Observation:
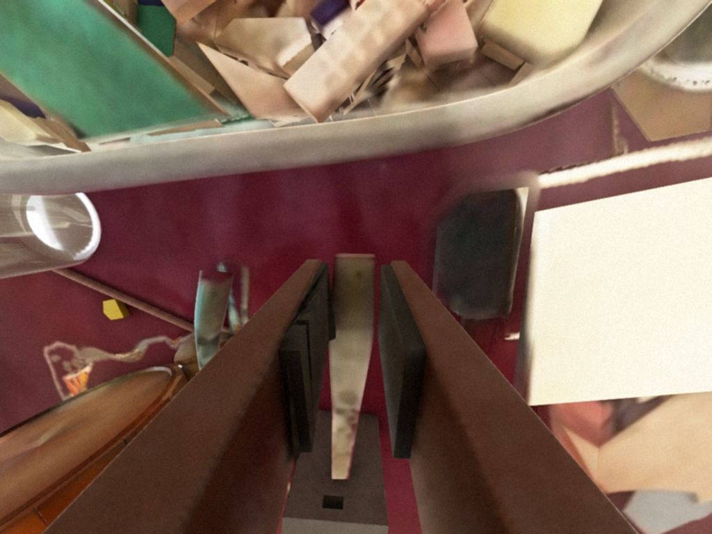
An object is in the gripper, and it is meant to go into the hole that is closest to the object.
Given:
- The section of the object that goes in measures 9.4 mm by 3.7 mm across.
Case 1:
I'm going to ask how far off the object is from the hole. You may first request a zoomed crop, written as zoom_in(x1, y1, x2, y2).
zoom_in(260, 394, 400, 534)
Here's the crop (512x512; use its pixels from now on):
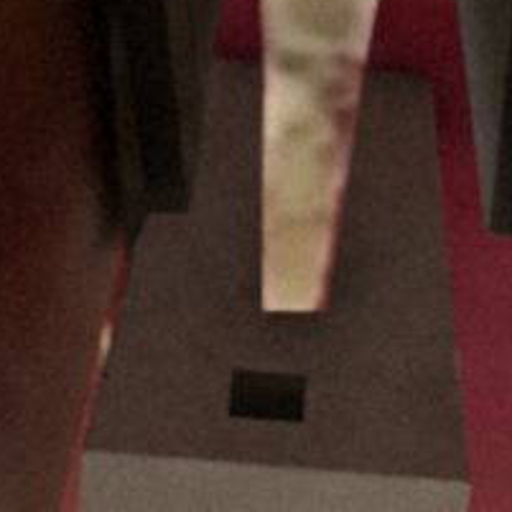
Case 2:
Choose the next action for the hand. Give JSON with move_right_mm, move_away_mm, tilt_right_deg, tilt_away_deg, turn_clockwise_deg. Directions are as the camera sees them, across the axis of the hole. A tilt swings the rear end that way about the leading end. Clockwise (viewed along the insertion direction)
{"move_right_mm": -2.5, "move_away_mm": -2.8, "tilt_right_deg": 1, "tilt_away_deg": 8, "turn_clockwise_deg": 2}
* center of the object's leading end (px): [295, 293]
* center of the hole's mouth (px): [267, 395]
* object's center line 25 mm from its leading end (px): [303, 176]
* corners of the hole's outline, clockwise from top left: [231, 368], [307, 375], [305, 423], [225, 416]
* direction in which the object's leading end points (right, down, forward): [-0.06, 0.94, 0.35]
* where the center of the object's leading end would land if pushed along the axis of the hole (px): [287, 371]
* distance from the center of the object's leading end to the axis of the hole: 3.8 mm
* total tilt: 8°
